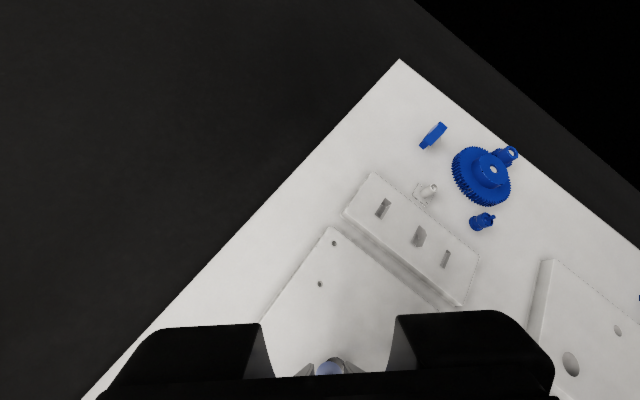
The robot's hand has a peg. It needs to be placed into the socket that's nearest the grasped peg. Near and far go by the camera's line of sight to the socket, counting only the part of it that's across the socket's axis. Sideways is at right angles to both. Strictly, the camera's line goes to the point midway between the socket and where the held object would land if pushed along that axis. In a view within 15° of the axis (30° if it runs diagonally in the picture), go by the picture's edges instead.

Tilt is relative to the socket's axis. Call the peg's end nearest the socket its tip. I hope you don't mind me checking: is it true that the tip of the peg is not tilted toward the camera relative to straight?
Yes
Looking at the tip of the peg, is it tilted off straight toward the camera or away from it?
Away
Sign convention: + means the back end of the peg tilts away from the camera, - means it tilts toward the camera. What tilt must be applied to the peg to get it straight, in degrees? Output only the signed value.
+15.5
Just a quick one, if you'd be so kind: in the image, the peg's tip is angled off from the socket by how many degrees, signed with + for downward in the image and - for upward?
-10.0°
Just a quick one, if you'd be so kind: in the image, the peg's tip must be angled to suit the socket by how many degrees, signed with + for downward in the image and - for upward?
+10.0°
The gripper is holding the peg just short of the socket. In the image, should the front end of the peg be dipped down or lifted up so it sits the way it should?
down
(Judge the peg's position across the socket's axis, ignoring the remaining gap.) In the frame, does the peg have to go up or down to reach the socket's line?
It has to go up in the frame.
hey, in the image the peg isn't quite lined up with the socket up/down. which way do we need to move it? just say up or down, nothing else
up
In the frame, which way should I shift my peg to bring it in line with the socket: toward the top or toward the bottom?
top
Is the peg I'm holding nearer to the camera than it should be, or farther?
It's nearer than it should be.
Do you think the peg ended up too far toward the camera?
Yes
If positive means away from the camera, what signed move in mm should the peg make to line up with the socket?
+4.5 mm
